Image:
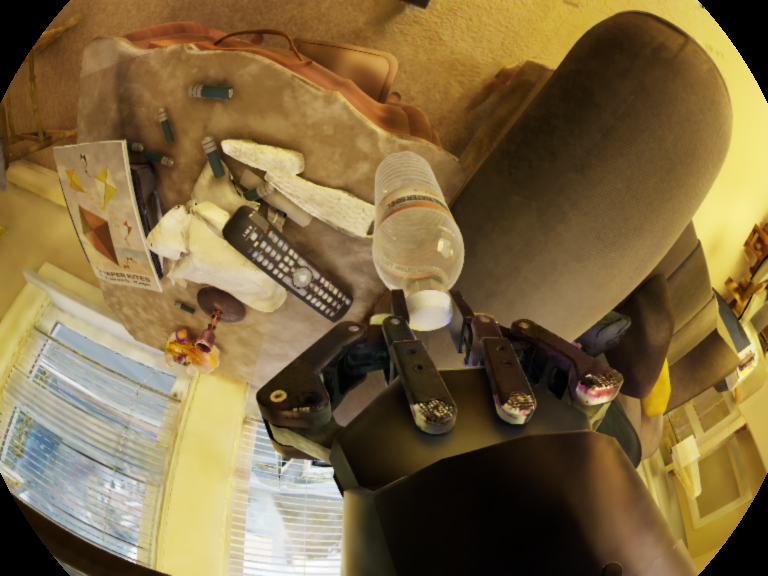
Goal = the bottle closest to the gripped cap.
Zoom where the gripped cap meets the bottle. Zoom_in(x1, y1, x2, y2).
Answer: zoom_in(390, 240, 490, 340)
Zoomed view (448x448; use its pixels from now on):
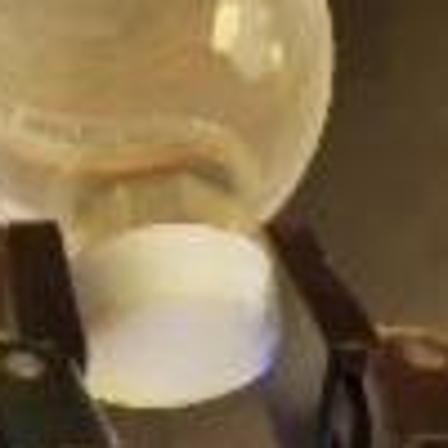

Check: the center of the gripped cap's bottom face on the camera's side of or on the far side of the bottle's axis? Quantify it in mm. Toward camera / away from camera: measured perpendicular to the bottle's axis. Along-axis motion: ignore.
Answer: Camera's side, 1.6 mm

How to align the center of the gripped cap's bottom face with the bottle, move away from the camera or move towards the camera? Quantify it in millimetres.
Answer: Away, 1.6 mm

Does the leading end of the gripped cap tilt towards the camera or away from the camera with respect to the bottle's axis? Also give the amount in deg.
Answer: Towards, 10°

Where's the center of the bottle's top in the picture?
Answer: x=166, y=273

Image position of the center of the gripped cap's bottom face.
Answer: x=163, y=286

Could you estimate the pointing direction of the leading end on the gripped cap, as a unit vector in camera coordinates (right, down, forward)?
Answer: [-0.02, -0.82, 0.57]

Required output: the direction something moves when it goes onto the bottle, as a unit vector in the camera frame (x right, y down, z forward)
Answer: [-0.02, -0.70, 0.71]

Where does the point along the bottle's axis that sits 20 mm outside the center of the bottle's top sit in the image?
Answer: x=185, y=393

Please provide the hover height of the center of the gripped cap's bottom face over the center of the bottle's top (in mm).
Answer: 3.6 mm

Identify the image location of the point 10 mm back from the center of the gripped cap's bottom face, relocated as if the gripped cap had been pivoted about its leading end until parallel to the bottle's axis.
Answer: x=173, y=345

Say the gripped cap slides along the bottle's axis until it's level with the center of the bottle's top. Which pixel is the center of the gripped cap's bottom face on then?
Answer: x=160, y=265

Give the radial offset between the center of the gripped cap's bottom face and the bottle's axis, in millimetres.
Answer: 1.7 mm
